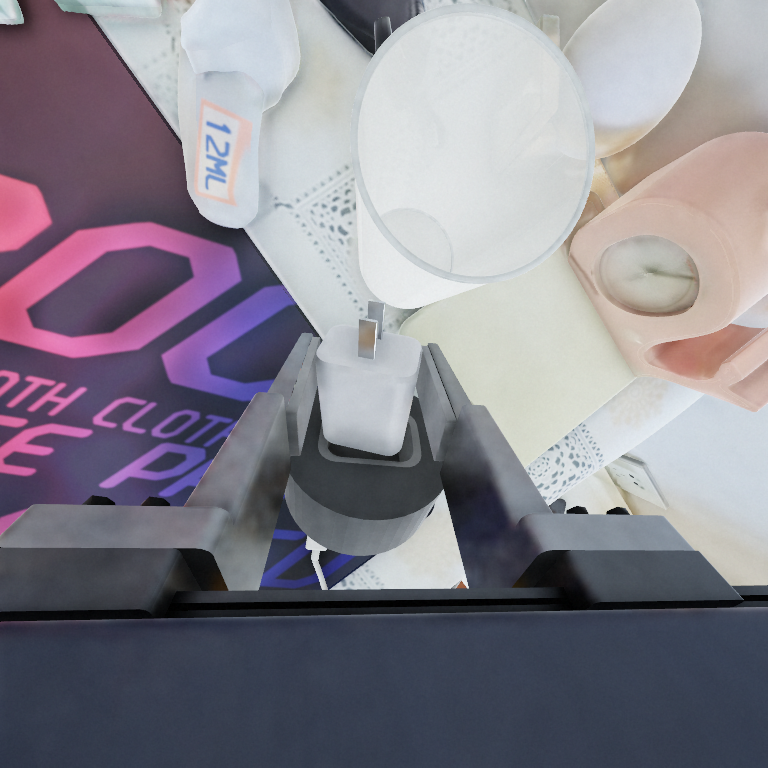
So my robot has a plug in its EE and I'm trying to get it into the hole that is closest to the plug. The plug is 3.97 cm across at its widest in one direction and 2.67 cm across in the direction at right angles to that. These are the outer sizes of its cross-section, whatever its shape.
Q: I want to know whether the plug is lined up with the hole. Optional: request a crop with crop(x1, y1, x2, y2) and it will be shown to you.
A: crop(250, 270, 470, 490)
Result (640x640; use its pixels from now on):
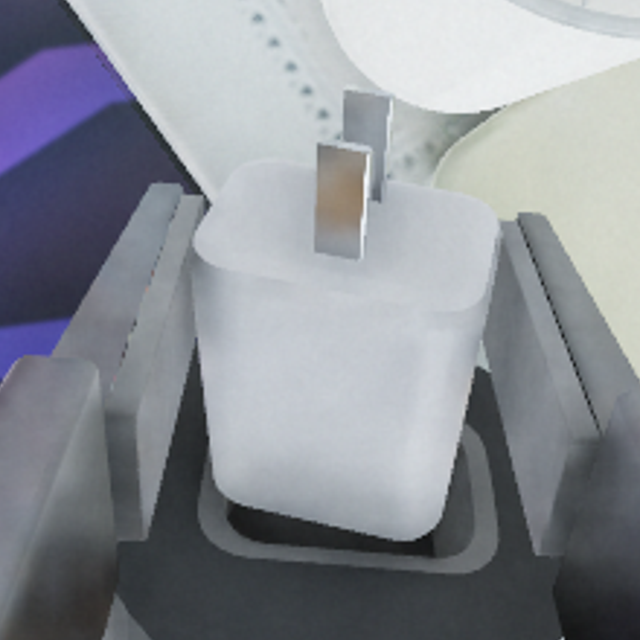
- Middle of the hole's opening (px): [352, 477]
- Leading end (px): [336, 466]
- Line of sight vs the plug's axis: 36 degrees
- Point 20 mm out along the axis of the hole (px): [371, 399]
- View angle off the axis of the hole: 40 degrees
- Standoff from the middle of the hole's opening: 3 mm
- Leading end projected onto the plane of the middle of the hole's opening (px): [334, 477]
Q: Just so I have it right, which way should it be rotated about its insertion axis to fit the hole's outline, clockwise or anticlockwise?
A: Anticlockwise
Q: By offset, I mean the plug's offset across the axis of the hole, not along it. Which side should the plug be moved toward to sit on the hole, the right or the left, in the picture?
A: right
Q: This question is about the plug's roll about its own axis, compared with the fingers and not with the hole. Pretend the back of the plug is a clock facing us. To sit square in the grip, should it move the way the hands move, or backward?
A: It should move backward, 14°.
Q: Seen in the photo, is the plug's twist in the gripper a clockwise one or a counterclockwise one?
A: It's a clockwise twist.
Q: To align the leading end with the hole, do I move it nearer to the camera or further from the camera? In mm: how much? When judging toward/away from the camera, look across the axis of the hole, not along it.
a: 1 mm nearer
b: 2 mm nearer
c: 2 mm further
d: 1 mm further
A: d
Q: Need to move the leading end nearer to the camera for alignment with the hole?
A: No
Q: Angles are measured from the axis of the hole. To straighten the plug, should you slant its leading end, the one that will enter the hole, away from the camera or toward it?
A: toward
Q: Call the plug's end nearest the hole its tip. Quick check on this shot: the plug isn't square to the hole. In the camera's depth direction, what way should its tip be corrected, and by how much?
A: Toward the camera, 6°
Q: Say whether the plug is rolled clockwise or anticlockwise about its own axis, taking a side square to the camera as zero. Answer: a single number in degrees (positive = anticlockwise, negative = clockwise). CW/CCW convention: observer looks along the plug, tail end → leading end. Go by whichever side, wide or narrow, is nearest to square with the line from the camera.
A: -12
